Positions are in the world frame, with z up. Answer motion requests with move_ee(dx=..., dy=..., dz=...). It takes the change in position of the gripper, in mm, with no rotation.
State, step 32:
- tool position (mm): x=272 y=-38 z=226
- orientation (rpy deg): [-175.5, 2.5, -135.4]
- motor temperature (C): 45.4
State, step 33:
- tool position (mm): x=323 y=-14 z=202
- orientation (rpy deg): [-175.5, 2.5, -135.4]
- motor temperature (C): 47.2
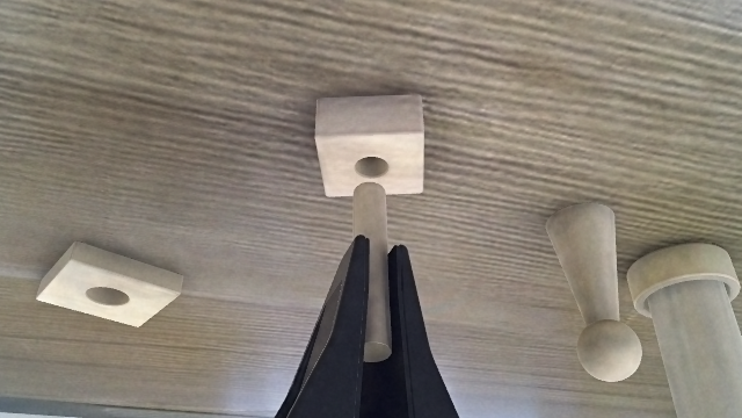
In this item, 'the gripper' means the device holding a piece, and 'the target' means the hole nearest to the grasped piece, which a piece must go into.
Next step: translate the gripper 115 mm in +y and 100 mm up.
move_ee(dx=0, dy=115, dz=100)
